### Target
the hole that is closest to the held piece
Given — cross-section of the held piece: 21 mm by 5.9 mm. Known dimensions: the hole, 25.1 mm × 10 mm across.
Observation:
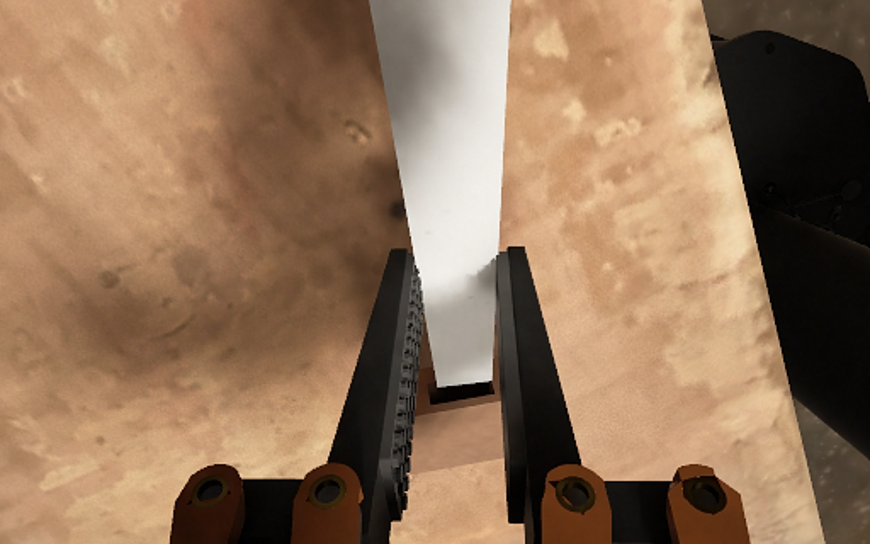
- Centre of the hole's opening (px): [460, 388]
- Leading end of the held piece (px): [463, 376]
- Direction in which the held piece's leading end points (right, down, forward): [0.07, 0.52, 0.85]
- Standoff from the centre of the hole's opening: 3.9 mm
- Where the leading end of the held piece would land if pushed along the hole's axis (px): [464, 382]

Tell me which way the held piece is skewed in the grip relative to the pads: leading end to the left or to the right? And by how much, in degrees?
Left, 1°

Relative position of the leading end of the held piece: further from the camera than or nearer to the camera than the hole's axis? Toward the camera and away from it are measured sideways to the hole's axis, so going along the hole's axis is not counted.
Further

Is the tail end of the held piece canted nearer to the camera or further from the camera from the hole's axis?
Nearer

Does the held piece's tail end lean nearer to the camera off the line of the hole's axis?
Yes

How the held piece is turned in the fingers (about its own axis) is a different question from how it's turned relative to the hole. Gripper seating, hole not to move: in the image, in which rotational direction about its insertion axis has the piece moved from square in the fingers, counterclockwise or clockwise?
Counterclockwise

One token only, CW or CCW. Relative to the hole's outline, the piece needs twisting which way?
CCW

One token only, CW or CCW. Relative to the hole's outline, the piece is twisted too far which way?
CW

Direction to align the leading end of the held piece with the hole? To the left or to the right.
Left
